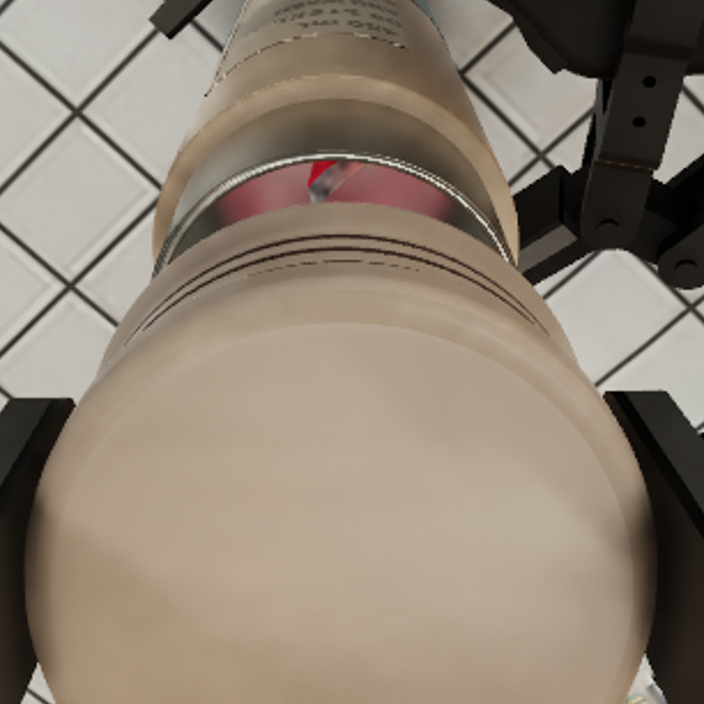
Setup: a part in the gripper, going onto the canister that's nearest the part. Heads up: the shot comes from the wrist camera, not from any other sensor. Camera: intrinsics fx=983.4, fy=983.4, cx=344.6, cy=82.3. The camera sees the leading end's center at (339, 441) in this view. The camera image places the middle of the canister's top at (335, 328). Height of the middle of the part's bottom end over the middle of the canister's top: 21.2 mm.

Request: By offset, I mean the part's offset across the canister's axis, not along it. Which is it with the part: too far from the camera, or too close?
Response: Too far from the camera, 4.2 mm.

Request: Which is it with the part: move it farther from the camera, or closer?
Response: Move it closer to the camera, 4.2 mm.

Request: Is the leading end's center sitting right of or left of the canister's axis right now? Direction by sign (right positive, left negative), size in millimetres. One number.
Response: 0.5

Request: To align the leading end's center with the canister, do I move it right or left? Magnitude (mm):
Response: Left, 0.5 mm

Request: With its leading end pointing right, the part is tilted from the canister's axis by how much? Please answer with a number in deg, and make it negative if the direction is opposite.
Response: -0.4

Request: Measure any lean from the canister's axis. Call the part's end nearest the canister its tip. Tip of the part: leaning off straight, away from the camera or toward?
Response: Away

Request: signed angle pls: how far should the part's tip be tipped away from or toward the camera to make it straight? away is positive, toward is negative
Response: -7.6°
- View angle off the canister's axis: 30.3°
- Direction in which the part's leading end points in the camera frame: [-0.02, -0.15, 0.99]
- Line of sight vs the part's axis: 28.8°
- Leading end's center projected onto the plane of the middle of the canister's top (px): (339, 352)
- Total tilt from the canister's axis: 7.6°
